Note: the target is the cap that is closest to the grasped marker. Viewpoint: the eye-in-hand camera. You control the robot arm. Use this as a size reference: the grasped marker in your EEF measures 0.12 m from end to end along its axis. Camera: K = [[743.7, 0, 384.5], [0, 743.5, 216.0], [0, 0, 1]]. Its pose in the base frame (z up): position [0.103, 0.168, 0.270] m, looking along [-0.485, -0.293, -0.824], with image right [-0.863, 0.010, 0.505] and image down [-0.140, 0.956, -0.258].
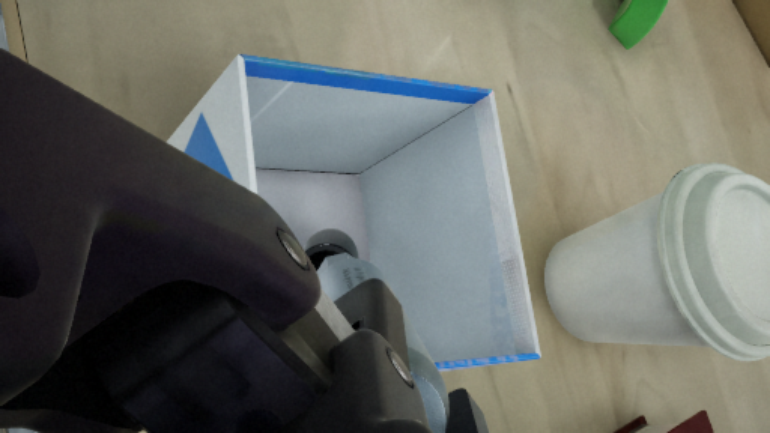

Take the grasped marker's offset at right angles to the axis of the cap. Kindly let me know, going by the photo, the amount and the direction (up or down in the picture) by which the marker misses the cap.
Up, 4 mm

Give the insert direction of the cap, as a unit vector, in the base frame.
[-0.43, -0.44, -0.79]

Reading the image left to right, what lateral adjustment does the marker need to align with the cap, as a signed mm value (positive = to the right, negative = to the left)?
-6 mm

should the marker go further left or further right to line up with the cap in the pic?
further left

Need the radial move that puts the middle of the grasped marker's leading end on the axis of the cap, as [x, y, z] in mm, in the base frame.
[4.0, 3.7, -4.2]

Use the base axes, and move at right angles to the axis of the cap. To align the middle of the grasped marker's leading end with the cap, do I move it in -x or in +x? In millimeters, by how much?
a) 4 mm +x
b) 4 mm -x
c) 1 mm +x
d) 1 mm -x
a

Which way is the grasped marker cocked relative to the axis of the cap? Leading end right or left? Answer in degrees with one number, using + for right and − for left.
-4

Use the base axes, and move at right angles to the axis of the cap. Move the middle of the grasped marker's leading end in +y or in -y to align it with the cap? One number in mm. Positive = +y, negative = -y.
4

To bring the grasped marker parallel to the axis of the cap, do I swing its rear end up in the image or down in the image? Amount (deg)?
Down, 3 degrees
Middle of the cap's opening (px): (326, 276)
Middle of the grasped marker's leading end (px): (341, 278)
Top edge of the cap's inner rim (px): (326, 249)
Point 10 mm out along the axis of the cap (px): (325, 283)

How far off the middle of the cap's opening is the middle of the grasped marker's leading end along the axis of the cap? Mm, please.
Can't tell exactly from nearly end-on: roughly 0 to 24 mm. A side view would settle it.
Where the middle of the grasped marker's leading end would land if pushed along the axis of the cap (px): (343, 264)
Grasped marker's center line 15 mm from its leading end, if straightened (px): (340, 290)
